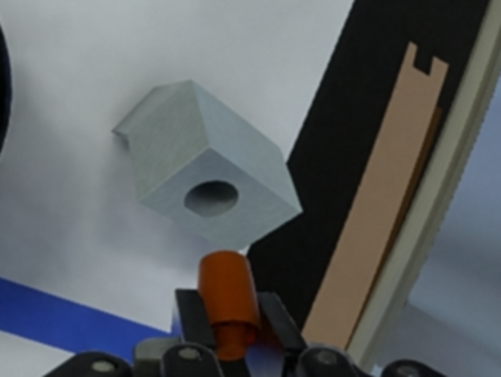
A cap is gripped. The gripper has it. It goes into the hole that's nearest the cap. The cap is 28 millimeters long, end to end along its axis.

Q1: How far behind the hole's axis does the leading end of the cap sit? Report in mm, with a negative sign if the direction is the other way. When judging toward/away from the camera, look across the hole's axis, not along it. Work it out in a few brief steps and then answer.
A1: Leading end at (223, 264), hole at (211, 199)
Gap along the axis ≈ 33.2 mm
Pushed straight in, it lands at (204, 181)
Its miss has a component of 19.5 px toward the viewer
Scale that way ≈ 1.99 px/mm
Offset = 19.5 / 1.99 = 9.8 mm
=> -9.8

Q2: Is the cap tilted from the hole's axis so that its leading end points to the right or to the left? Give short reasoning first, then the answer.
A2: Leading end at (223, 264)
20 mm back along its center line: (228, 325)
If it were straight, that would be at (236, 324)
The difference has a component of 7.9 px to the left
At about 3.65 px/mm, that's 7.9 / 3.65 = 2.2 mm
Its rear end leans asin(2.2 / 20) = 6° that way, so its leading end points to the right
=> right

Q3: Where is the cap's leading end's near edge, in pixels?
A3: (220, 250)

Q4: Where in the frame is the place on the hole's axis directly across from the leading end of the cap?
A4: (230, 281)
